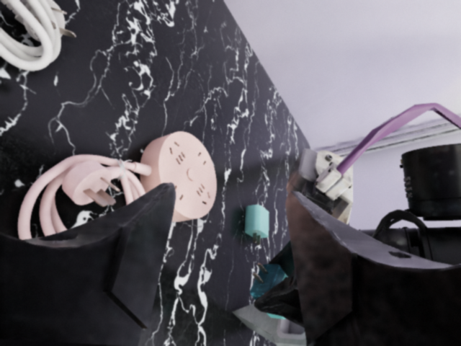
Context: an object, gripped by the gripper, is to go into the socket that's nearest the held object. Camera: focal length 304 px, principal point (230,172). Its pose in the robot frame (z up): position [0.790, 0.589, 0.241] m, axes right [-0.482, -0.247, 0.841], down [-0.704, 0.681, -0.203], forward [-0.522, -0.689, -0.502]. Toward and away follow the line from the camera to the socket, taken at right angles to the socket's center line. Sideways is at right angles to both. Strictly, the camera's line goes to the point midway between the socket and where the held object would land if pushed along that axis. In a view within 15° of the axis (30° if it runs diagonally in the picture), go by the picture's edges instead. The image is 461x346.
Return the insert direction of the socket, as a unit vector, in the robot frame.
[-1.00, 0.00, 0.00]
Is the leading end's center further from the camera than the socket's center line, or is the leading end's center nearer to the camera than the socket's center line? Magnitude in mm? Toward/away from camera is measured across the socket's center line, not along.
1.7 mm further
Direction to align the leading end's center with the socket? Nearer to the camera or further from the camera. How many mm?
1.7 mm nearer
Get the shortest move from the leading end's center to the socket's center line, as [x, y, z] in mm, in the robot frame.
[0.0, 0.1, 2.3]
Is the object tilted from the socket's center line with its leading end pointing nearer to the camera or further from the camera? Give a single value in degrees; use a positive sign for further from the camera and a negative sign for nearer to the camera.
-11.1
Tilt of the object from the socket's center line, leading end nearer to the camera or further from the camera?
Nearer
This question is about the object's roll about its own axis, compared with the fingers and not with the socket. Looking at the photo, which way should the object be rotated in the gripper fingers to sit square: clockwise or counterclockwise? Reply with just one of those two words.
counterclockwise
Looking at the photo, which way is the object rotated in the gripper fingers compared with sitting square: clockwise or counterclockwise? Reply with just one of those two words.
clockwise
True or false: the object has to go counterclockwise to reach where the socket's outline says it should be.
True.
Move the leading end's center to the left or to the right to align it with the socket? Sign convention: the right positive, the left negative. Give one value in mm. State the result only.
1.6
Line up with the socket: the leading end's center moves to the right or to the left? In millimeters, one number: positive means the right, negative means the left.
1.6
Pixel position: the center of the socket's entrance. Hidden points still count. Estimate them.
(294,314)
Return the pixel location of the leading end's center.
(283,303)
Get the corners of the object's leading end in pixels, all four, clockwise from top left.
(280,288), (297,289), (287,320), (269,317)
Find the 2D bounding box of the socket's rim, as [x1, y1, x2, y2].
[279, 295, 308, 334]
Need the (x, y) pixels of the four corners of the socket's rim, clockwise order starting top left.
(284,295), (308,295), (305,334), (279,333)
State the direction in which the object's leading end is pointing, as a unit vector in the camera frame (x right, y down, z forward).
[0.54, 0.77, 0.35]
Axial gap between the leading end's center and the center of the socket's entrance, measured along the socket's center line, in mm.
25.7 mm
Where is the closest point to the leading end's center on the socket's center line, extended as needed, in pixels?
(285,303)
